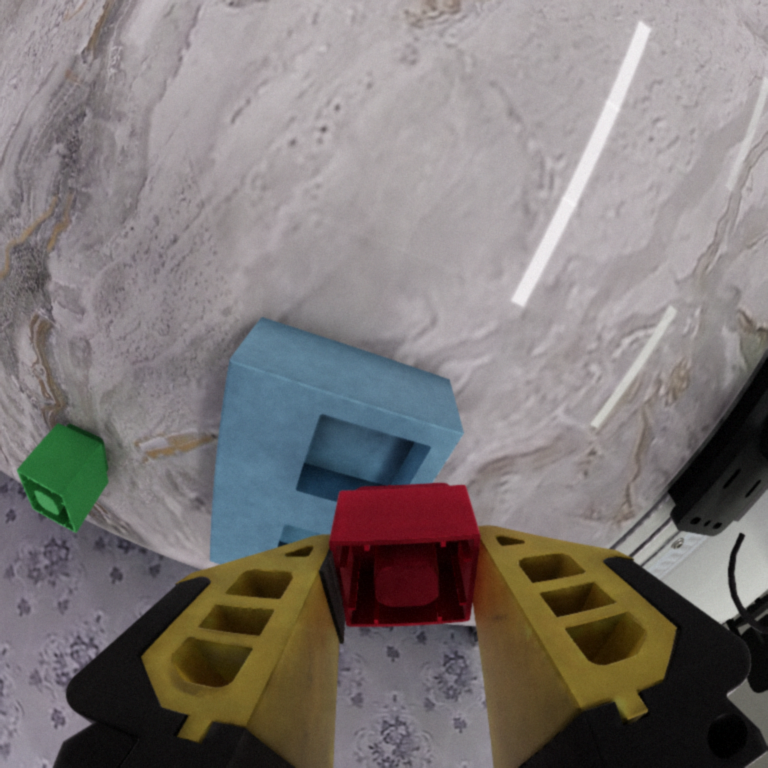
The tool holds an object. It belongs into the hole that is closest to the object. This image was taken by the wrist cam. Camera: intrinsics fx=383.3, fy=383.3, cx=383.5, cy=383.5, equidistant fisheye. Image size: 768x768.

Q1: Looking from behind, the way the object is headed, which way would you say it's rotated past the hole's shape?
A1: Counterclockwise.

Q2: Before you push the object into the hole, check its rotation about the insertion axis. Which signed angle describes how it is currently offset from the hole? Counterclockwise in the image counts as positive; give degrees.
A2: +24.2°

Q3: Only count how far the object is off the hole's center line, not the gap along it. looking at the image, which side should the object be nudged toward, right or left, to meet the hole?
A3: left

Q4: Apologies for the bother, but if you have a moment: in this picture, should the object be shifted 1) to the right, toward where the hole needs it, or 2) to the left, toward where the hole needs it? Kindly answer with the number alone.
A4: 2

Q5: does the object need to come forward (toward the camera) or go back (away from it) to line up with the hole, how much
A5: back, 1.4 mm

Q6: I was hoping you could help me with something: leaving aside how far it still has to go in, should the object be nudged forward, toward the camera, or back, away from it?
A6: back

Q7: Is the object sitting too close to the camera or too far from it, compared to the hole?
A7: Too close

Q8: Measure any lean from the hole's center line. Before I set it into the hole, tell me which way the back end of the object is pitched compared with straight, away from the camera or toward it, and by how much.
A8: Toward the camera by 12.2°
